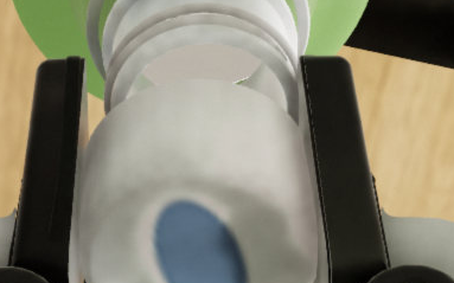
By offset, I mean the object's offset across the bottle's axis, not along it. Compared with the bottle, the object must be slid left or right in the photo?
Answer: Right
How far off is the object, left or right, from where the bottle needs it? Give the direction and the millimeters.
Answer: 2 mm left
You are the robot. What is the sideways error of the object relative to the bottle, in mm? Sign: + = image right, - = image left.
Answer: -2 mm
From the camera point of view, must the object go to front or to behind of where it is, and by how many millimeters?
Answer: To front, 4 mm
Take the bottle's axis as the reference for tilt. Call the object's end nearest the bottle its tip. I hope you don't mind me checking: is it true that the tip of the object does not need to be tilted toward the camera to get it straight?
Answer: Yes
